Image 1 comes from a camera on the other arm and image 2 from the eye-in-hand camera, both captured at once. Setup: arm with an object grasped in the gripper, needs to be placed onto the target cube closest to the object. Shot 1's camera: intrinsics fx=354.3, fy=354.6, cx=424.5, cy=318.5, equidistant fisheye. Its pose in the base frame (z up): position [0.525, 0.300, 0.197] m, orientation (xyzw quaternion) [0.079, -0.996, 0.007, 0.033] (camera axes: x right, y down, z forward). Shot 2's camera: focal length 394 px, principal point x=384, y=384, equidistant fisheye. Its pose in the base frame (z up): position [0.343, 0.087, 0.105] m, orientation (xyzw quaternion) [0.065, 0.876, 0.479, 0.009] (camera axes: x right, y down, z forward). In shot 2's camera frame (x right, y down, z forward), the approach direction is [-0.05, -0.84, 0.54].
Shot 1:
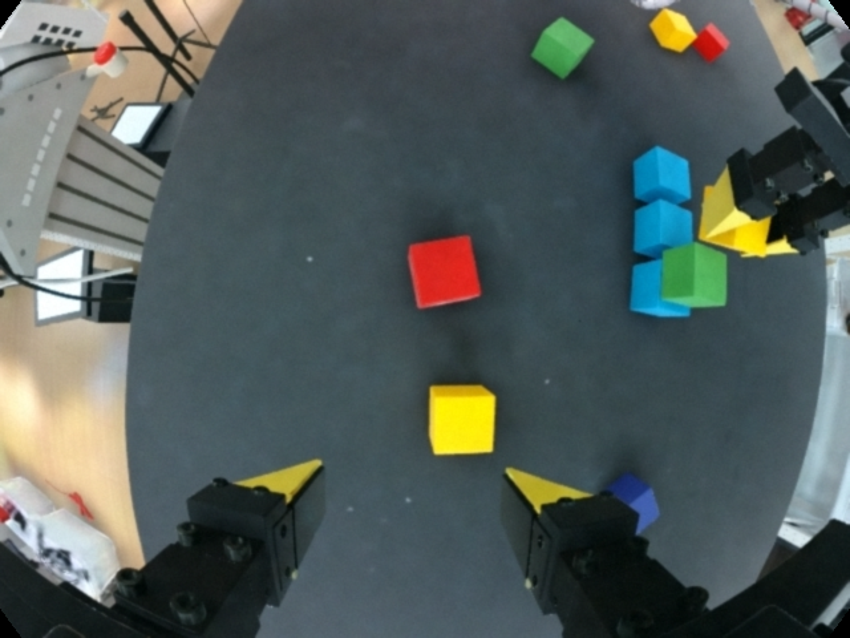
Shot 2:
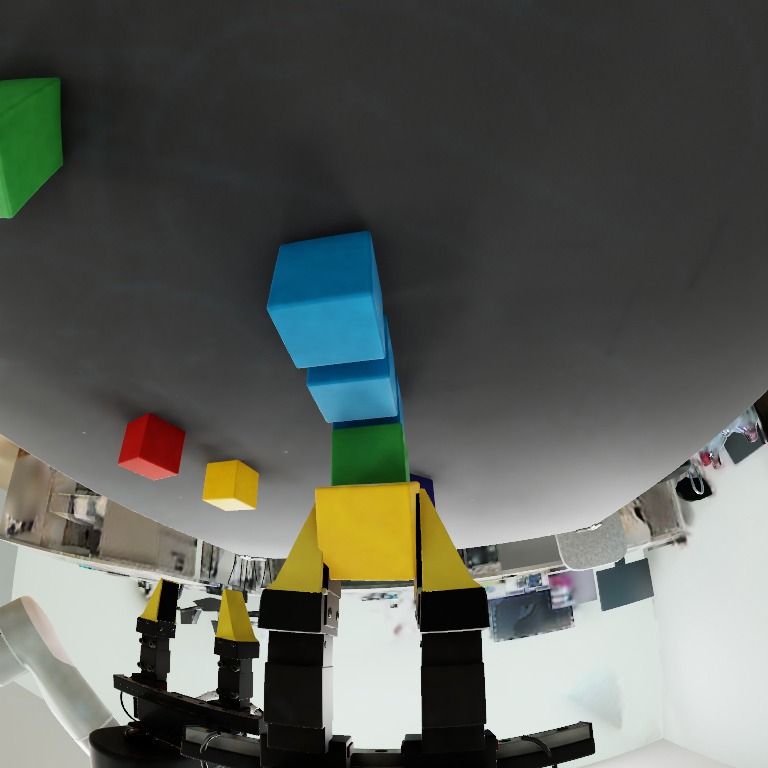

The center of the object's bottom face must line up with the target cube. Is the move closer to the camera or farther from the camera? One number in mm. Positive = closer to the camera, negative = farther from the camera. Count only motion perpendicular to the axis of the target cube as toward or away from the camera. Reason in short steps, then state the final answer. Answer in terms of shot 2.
Shot 2: leading end at x=371, y=484, target cube at x=355, y=402
Shot 1: leading end at x=718, y=218, target cube at x=677, y=226
Let g be the gap along the axis, d the offset away from shot 2's camera, and s the offset to the right in shot 2
s ≈ 5.0 mm
In shot 2 it looks 28.0 mm out along the axis: 0.86 g + 0.5 d - 0.01 s = 28.0
In shot 1 it looks 26.8 mm out along the axis: 0.73 g - 0.41 d + 0.54 s = 26.8
Solving: g = 32.8 mm, d = -0.3 mm
So: -0.3
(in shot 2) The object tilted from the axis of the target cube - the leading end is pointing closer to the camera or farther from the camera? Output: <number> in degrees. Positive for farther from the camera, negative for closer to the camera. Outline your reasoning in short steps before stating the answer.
If it were straight, the object would be seen about 72° from end-on
It's seen about 91° from end-on
Its back end leans 91 - 72 = 19° farther from the camera, so its leading end points closer to the camera
So: -19
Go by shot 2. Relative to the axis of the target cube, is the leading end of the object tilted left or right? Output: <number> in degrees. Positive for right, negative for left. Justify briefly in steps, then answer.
Leading end at x=371, y=484
20 mm back along its center line: x=374, y=542
If it were straight, that would be at x=373, y=542
The difference has a component of 1.5 px right
At about 3.03 px/mm, that's 1.5 / 3.03 = 0.5 mm
Its back end leans asin(0.5 / 20) = 1° that way, so its leading end points left
So: -1
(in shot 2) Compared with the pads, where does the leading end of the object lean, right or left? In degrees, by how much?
0°
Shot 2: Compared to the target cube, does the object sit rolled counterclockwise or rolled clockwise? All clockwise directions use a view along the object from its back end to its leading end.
Counterclockwise
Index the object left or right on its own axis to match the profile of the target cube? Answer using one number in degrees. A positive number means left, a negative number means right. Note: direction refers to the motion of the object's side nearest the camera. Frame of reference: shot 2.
-5
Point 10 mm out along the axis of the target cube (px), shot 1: x=687, y=223
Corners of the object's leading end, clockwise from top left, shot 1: x=704, y=186, x=736, y=199, x=730, y=248, x=697, y=238
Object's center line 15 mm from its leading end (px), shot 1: x=736, y=220
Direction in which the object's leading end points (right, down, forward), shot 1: [0.02, -0.32, 0.95]
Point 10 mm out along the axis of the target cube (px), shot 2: x=355, y=426
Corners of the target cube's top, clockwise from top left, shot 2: x=305, y=385, x=390, y=375, x=398, y=417, x=326, y=423
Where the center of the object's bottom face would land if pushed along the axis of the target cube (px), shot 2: x=368, y=401
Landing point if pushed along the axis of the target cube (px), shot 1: x=682, y=229
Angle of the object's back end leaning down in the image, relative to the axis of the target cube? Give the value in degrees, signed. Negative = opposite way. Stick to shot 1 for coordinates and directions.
16
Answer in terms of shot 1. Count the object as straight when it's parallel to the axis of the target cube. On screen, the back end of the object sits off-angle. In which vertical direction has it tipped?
Down
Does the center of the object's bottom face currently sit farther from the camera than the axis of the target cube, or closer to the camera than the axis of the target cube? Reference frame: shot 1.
Farther
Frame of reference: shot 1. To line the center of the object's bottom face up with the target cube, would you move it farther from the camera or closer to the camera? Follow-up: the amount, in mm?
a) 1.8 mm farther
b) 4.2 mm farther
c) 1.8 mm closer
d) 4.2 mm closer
d
